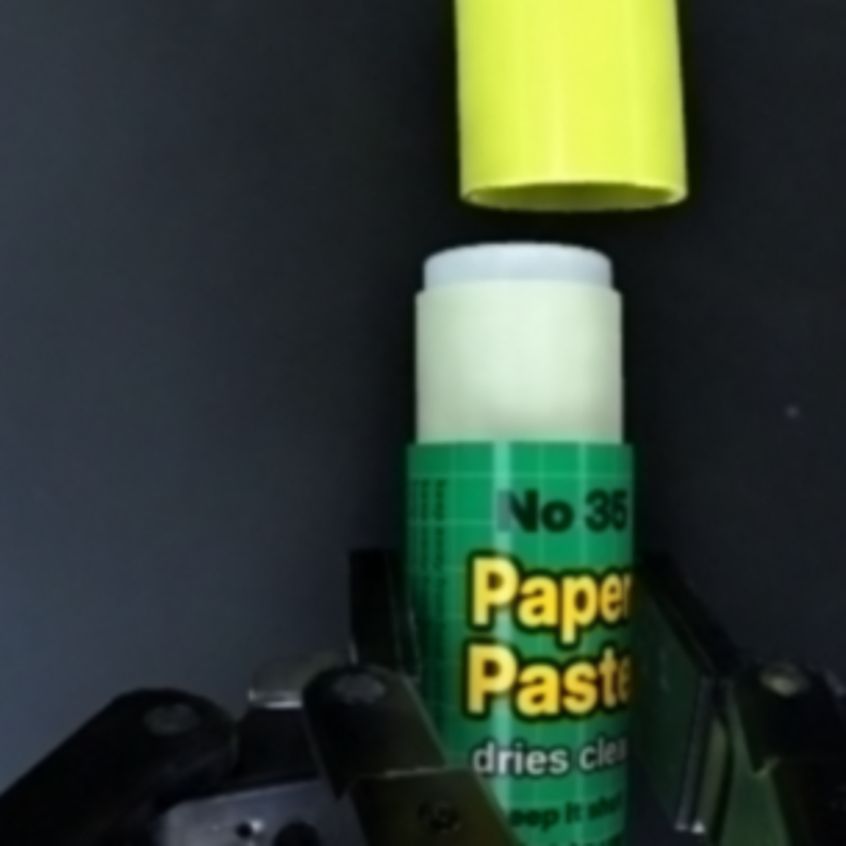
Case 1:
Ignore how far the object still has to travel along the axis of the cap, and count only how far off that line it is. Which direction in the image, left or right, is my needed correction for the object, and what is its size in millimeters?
Right, 8 mm
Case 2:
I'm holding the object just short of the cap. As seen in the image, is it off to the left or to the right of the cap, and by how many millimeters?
To the left, 8 mm
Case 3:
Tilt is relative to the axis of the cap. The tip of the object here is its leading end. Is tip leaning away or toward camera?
away
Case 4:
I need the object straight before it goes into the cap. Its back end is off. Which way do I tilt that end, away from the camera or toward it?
Away from the camera.
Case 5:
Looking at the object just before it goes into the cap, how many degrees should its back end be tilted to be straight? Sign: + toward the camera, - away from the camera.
-5.4°
